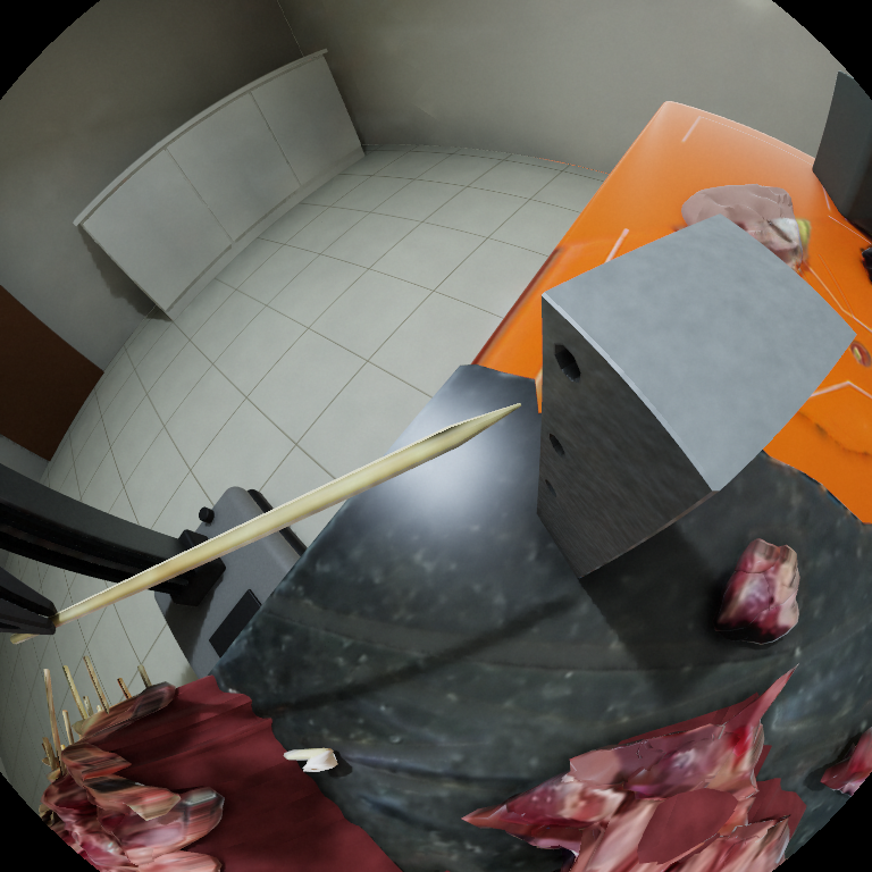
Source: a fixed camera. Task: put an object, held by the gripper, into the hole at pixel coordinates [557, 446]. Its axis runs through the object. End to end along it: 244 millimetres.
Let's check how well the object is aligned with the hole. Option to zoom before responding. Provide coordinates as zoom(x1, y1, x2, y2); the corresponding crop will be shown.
zoom(390, 310, 610, 530)
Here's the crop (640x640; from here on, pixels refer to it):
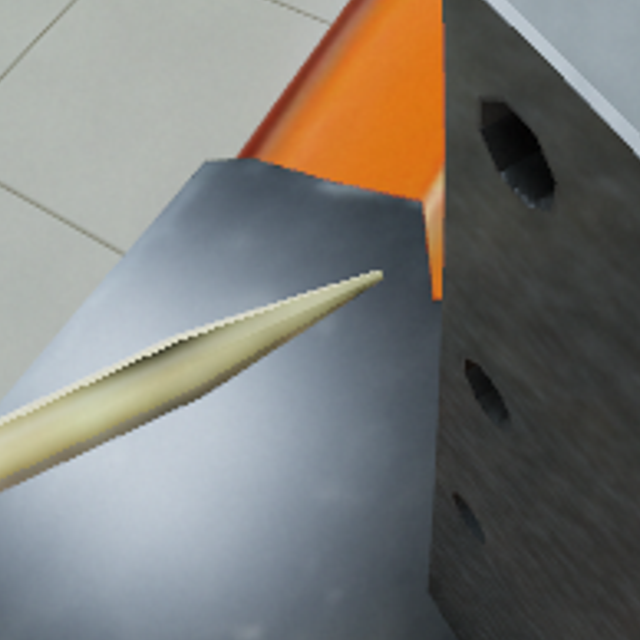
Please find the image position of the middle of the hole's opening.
(487, 396)
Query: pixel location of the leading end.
(381, 274)
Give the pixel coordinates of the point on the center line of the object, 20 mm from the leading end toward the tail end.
(139, 389)
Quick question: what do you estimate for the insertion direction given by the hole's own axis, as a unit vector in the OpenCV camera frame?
[0.87, -0.50, 0.01]
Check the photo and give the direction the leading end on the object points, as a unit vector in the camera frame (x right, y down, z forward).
[0.90, -0.43, 0.01]
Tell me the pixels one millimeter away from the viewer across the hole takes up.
3.9
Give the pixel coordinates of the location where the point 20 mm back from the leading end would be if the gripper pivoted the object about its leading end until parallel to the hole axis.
(149, 408)
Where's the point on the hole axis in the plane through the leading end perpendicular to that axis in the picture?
(475, 404)
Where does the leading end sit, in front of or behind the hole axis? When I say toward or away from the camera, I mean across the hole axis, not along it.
Behind
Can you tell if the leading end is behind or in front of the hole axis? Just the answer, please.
Behind
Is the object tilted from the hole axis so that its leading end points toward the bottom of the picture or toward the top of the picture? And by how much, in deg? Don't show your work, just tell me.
4° down
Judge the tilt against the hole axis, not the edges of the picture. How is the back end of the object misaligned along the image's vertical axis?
Tilted up
